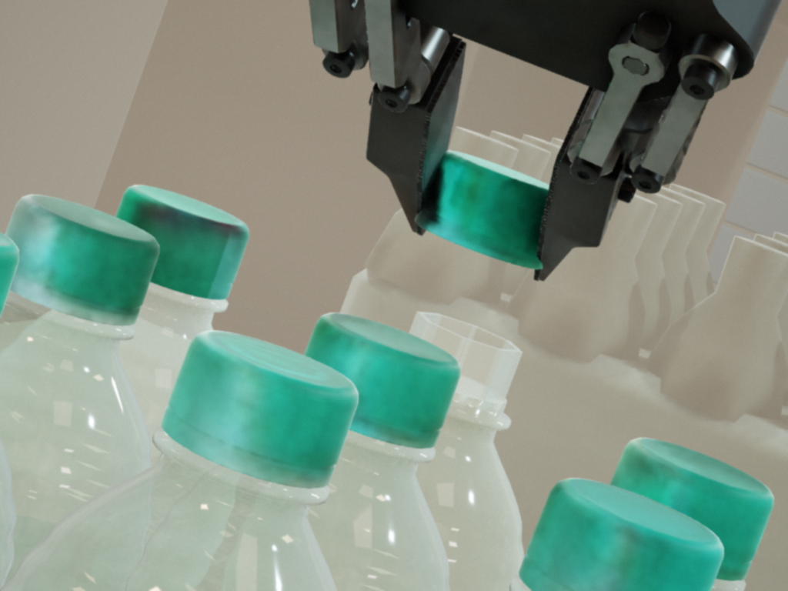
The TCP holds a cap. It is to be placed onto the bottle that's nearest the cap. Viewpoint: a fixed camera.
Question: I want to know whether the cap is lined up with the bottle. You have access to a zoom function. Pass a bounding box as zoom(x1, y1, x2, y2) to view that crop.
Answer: zoom(330, 140, 580, 390)
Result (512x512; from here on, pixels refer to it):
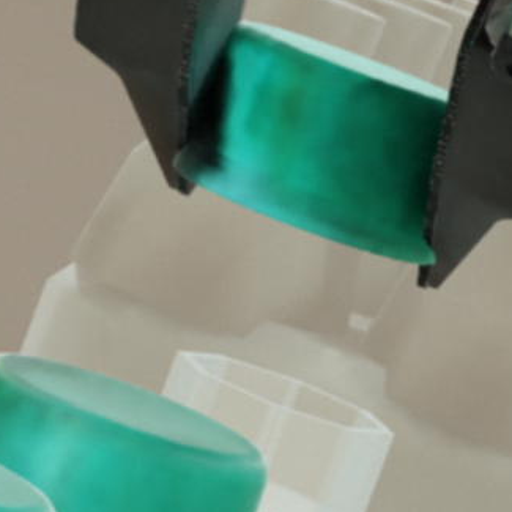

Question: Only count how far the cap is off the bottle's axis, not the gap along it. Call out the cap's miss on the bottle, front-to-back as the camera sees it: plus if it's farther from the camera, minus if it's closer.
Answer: -2.3 mm

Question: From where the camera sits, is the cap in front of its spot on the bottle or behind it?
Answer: in front

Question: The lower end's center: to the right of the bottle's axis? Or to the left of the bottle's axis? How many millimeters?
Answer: 5.0 mm left

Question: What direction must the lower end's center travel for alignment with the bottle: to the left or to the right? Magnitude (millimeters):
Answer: 5.0 mm right

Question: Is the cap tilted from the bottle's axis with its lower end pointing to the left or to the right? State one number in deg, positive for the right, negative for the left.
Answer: 0

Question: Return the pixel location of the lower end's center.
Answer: [303, 216]

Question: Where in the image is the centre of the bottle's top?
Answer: [285, 392]

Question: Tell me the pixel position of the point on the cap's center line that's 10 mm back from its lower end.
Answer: [335, 130]

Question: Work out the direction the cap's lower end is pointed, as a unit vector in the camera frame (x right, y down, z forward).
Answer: [-0.34, 0.93, 0.13]

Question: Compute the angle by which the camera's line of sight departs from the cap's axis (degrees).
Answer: 84

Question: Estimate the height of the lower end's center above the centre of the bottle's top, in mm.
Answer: 19.1

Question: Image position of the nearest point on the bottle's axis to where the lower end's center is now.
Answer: [347, 230]

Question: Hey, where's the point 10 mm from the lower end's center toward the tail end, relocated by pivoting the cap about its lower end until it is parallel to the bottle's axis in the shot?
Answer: [335, 130]

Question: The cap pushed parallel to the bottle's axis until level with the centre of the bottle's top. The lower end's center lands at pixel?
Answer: [241, 378]
